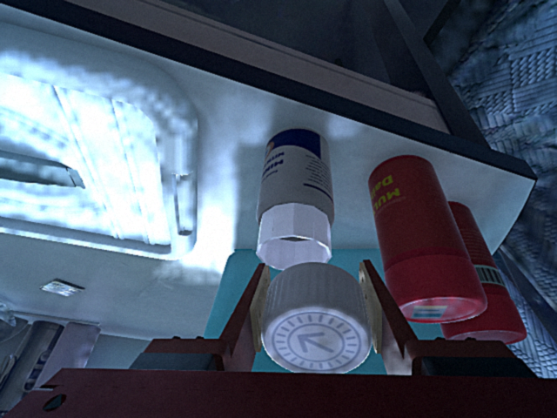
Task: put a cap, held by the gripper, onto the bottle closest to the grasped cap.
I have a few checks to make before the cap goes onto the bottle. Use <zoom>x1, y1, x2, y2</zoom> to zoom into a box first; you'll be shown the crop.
<zoom>200, 180, 390, 370</zoom>
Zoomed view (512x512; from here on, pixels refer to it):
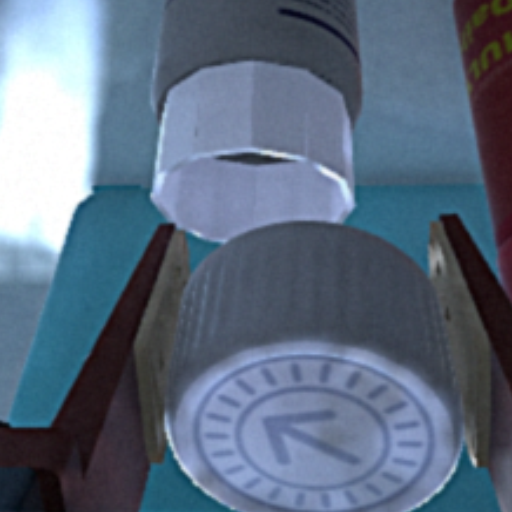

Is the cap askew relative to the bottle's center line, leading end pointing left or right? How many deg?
right, 1°

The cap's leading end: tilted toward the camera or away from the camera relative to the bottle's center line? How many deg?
away, 25°

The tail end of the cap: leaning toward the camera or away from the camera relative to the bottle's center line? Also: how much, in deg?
toward, 25°

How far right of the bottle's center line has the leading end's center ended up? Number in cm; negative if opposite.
1.11

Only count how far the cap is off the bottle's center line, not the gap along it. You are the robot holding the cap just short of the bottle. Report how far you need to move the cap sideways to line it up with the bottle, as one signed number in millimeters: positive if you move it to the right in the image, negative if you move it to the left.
-11.1 mm
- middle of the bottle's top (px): (251, 203)
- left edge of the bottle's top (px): (152, 200)
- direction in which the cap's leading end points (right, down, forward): [0.10, -0.45, 0.89]
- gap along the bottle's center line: 2.37 cm
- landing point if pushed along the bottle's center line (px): (307, 205)
